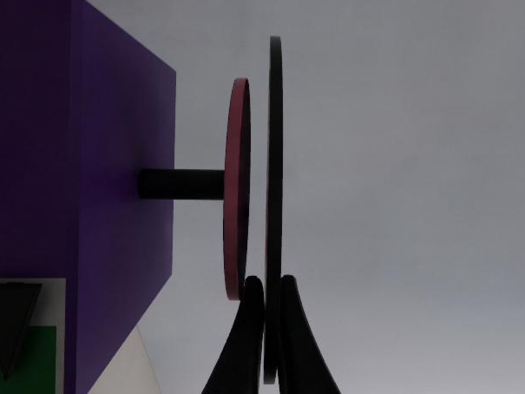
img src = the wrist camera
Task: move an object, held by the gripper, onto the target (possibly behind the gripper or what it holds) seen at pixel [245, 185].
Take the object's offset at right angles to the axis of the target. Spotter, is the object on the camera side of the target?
No
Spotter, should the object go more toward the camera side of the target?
Yes
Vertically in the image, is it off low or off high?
Low
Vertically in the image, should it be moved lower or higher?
Higher
